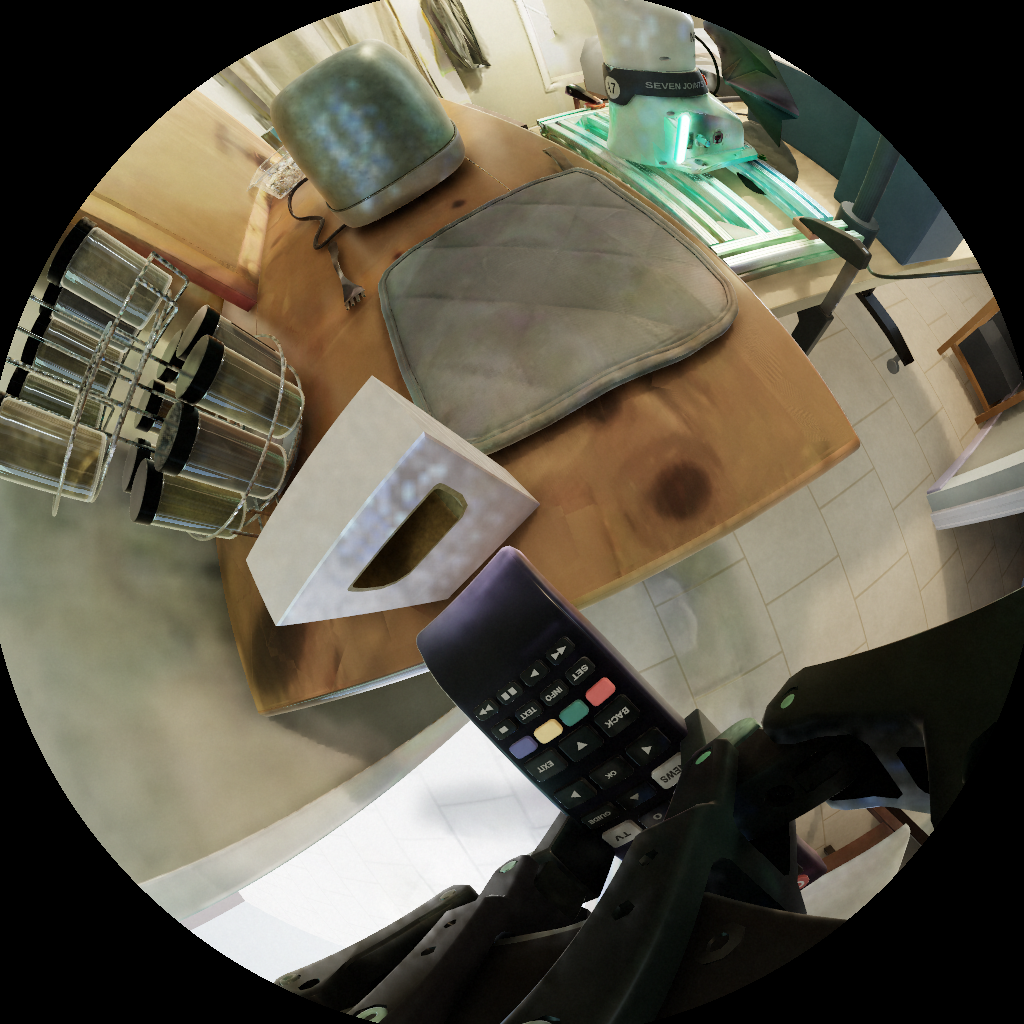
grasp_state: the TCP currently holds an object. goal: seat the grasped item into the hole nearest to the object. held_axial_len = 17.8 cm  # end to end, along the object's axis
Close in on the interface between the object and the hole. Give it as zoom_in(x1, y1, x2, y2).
zoom_in(190, 420, 720, 950)
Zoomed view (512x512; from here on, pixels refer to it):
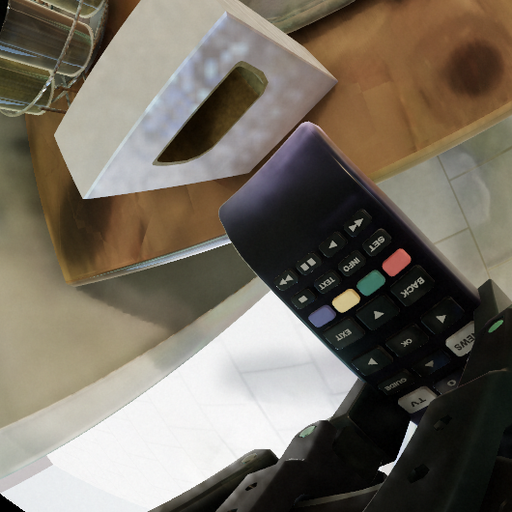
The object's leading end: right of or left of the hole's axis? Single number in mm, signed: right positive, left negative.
+3
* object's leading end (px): [265, 165]
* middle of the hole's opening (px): [215, 120]
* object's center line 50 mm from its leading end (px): [371, 282]
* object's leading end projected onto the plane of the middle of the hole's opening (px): [221, 111]
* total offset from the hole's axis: 4 mm
